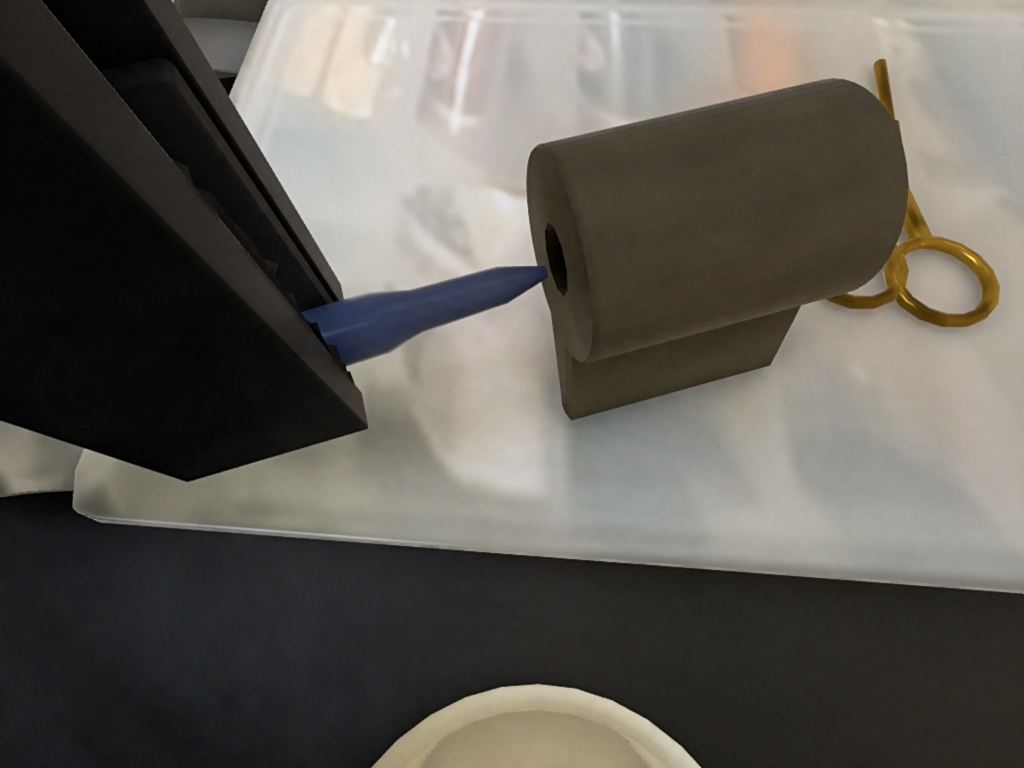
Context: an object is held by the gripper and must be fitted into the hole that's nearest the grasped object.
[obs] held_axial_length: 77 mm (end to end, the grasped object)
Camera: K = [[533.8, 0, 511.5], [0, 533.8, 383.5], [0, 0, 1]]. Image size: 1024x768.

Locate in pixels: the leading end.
(545, 271)
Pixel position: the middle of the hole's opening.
(555, 259)
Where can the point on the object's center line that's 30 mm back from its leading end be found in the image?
(362, 327)
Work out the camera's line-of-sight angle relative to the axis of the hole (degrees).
77°
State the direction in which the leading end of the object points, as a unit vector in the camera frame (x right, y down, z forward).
[0.95, -0.30, 0.03]
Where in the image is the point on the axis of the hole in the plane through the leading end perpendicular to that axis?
(537, 264)
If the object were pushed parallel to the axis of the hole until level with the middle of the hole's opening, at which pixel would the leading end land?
(565, 266)
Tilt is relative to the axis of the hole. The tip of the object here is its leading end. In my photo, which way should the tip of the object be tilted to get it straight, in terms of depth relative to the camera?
Away from the camera
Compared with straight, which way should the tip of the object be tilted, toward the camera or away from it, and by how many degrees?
Away from the camera, 3°
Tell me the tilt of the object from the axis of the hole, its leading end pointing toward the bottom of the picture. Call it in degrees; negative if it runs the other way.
-3
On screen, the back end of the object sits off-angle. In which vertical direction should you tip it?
Up
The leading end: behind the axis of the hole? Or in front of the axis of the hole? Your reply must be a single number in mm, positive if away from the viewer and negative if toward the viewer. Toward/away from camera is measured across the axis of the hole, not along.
-5.3
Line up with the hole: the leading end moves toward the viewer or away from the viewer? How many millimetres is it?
Away, 5.3 mm
